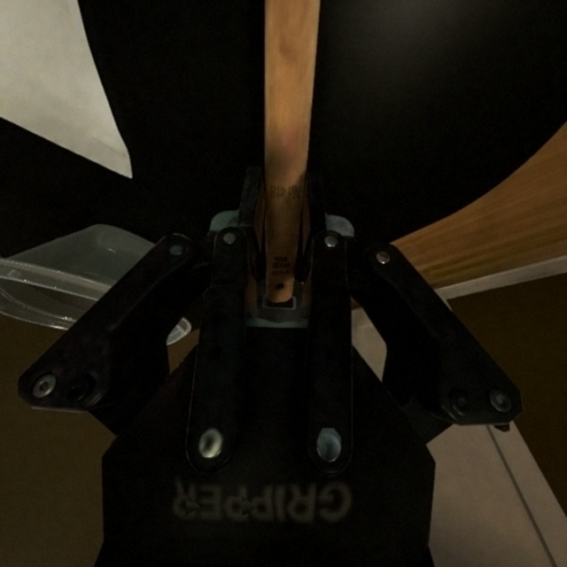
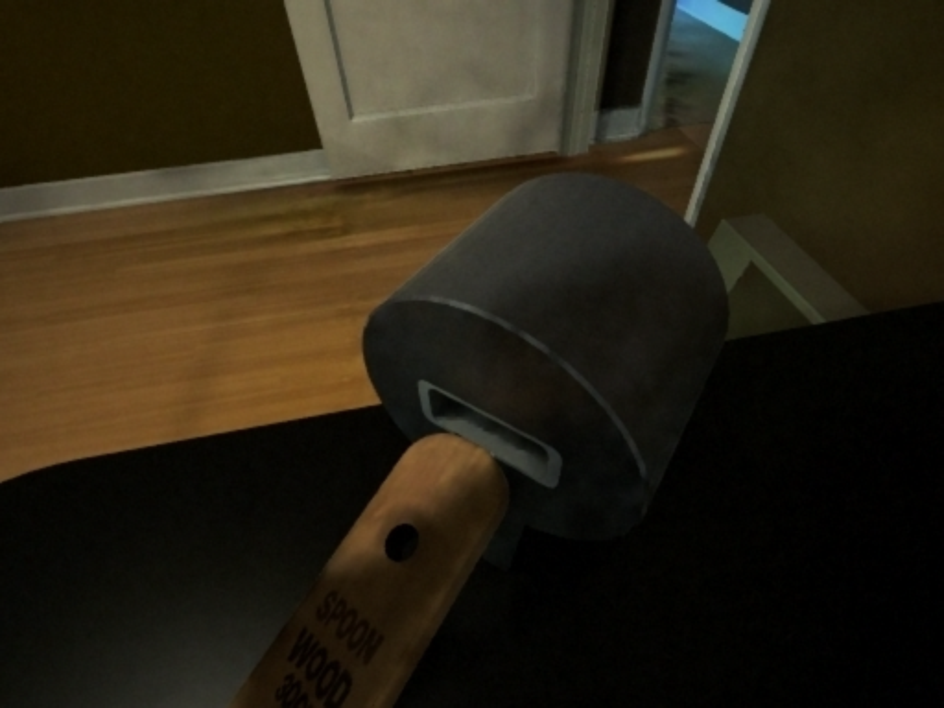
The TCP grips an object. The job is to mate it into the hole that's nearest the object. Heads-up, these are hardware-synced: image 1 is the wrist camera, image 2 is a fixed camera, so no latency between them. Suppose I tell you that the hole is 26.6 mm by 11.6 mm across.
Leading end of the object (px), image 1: (279, 300)
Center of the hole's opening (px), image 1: (279, 301)
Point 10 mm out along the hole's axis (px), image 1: (279, 296)
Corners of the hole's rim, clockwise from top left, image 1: (265, 295), (293, 297), (293, 308), (264, 306)
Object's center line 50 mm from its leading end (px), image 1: (281, 253)
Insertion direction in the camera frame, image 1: [-0.04, 0.56, 0.83]
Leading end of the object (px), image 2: (475, 446)
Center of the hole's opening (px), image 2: (485, 433)
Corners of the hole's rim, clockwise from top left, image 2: (426, 384), (550, 449), (545, 482), (432, 419)
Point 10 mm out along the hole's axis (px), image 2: (454, 473)
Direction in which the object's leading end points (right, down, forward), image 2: [0.54, -0.75, 0.38]
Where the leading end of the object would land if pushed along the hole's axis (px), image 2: (485, 433)
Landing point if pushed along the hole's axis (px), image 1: (279, 301)
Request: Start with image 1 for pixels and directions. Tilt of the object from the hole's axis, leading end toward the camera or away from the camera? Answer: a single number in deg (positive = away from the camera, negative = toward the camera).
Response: -12
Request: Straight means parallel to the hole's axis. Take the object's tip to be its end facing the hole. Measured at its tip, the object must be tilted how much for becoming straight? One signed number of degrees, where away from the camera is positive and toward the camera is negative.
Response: +12°
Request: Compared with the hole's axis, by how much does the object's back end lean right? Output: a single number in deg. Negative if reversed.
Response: 1
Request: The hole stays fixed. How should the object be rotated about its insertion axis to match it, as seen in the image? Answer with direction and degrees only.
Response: clockwise 12 degrees
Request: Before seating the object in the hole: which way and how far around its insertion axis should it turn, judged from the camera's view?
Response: clockwise 12°
